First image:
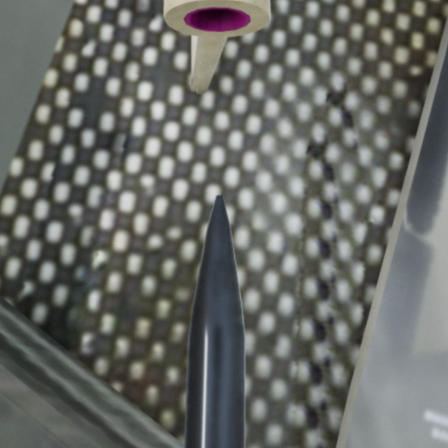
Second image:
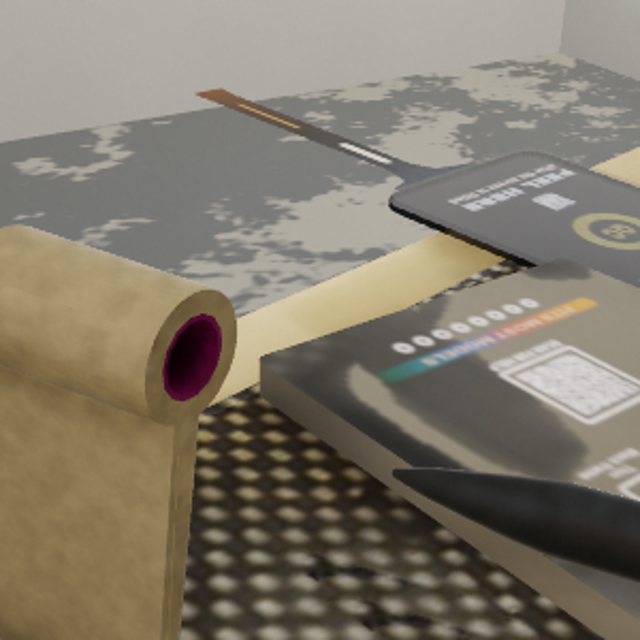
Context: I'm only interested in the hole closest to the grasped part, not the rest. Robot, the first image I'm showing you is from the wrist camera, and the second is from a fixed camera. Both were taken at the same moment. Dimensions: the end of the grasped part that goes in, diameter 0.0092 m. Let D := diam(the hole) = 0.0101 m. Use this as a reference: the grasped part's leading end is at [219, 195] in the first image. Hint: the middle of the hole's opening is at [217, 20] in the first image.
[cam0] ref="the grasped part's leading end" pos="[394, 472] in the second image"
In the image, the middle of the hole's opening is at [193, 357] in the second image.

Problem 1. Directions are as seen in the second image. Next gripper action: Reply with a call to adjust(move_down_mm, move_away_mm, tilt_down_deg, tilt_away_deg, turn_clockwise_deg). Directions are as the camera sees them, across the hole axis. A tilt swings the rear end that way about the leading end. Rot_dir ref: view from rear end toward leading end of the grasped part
adjust(-5.0, -3.7, 4, 5, 0)
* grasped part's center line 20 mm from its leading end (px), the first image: [217, 320]
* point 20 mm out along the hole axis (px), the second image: [329, 405]
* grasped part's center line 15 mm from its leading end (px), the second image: [503, 503]
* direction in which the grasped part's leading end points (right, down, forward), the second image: [-0.92, -0.21, 0.32]
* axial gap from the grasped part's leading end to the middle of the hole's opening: 29.6 mm
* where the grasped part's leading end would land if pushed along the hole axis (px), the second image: [193, 400]
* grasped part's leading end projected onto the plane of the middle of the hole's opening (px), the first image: [218, 32]
